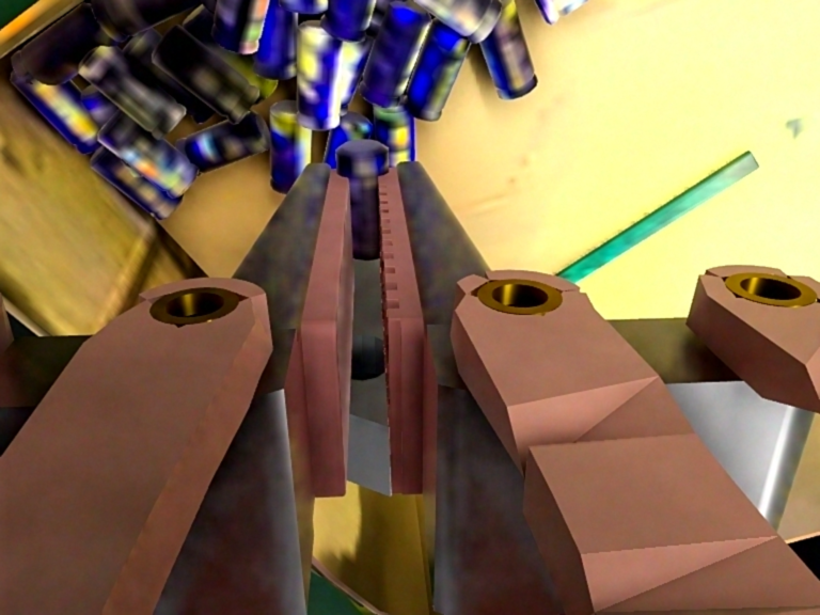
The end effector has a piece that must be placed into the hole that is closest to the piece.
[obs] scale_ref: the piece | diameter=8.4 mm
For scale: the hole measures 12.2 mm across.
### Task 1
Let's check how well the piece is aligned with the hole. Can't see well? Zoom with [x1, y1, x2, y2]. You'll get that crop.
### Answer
[170, 90, 510, 430]
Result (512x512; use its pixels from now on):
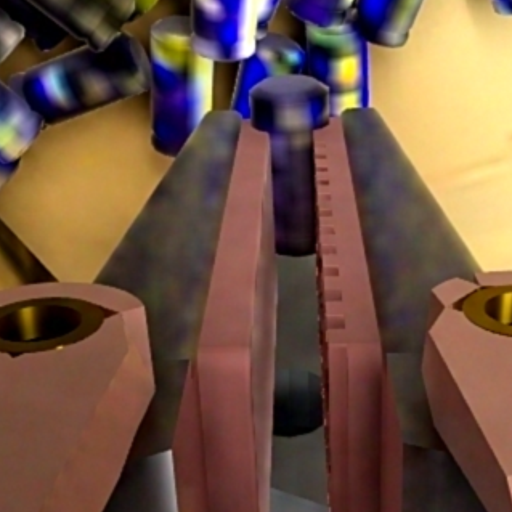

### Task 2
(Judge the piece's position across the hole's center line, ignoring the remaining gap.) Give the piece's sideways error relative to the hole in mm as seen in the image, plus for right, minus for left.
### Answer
+2 mm

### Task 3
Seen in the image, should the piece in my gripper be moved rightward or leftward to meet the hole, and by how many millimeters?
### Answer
Leftward, 2 mm

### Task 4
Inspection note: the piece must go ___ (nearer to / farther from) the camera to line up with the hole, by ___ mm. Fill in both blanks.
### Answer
Nearer to, 2 mm

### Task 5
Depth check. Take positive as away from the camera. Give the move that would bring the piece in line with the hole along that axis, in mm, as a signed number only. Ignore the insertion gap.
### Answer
-2

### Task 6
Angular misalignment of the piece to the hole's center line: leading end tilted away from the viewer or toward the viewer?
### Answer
toward

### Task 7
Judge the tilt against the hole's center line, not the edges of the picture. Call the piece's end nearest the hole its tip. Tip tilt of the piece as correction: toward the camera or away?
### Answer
As correction, the tip should be tilted 10° away from the camera.

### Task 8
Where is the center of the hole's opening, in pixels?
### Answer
(288, 401)

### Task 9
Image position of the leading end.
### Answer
(296, 243)

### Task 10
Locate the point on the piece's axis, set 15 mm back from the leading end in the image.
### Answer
(290, 115)

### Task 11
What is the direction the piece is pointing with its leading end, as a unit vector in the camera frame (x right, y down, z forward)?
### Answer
[0.01, 0.85, 0.53]

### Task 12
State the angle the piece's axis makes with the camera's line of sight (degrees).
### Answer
63 deg

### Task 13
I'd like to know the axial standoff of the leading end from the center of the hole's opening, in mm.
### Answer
24 mm

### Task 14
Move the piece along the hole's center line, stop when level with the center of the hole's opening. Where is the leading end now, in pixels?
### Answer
(302, 392)

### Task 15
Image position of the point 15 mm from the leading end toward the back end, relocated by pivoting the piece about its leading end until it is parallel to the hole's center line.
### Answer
(292, 126)

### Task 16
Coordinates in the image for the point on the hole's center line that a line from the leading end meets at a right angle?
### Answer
(280, 252)
